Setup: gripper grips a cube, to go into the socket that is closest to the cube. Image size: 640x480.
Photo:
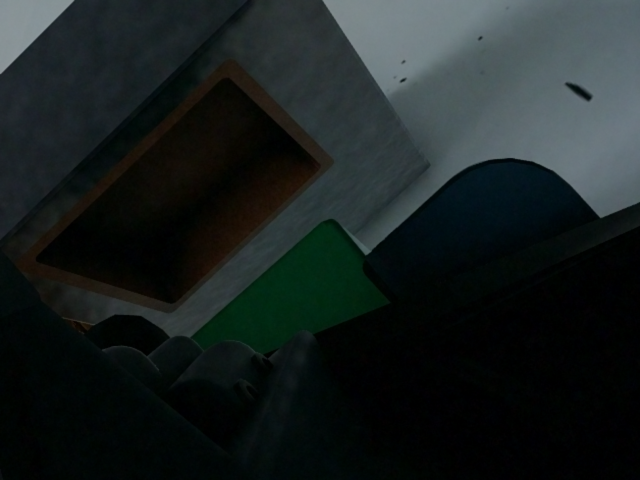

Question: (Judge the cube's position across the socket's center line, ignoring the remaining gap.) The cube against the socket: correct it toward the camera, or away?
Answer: toward the camera

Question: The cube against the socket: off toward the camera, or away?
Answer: away

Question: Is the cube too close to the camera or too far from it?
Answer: Too far

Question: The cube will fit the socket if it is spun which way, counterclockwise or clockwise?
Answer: counterclockwise

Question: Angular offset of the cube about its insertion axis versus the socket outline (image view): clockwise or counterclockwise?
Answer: clockwise
